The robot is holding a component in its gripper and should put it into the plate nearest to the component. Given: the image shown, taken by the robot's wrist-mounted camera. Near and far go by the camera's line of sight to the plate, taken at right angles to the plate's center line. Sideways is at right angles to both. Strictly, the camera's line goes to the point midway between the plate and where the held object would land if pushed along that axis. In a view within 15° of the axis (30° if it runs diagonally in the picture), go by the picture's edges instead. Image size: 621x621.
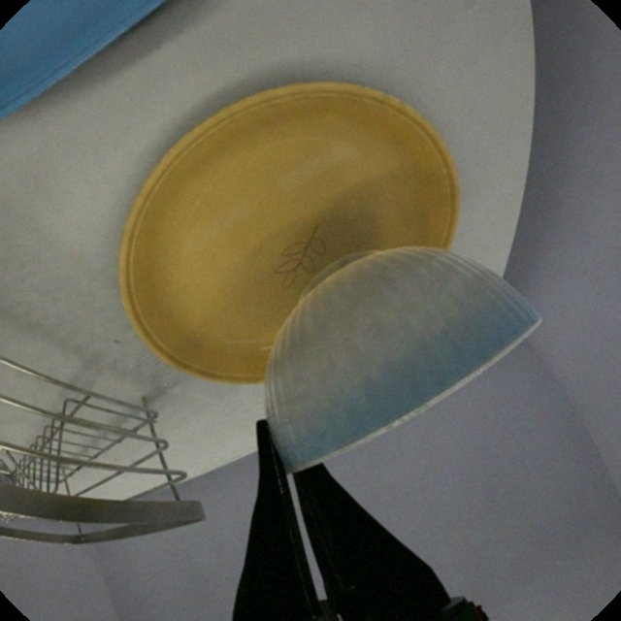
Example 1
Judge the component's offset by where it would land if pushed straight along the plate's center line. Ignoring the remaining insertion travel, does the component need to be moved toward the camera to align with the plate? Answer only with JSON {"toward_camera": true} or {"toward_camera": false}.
{"toward_camera": false}
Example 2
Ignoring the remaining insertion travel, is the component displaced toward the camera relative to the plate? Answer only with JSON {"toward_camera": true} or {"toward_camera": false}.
{"toward_camera": true}
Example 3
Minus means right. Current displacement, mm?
-10 mm
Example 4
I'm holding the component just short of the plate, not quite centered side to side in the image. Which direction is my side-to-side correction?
Leftward.
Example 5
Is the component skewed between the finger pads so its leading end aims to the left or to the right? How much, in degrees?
9.9° left
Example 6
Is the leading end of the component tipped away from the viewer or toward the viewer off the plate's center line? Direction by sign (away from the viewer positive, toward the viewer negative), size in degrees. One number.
-10.3
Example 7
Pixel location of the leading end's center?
(345, 286)
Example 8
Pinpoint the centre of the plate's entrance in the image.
(317, 282)
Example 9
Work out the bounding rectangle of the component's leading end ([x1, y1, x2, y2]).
[296, 248, 390, 317]
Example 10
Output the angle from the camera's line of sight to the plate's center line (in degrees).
49.3
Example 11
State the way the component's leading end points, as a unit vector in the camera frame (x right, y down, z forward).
[-0.42, -0.79, 0.44]
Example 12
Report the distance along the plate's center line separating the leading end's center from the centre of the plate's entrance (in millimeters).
18
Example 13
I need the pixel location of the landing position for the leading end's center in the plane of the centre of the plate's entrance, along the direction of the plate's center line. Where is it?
(329, 263)
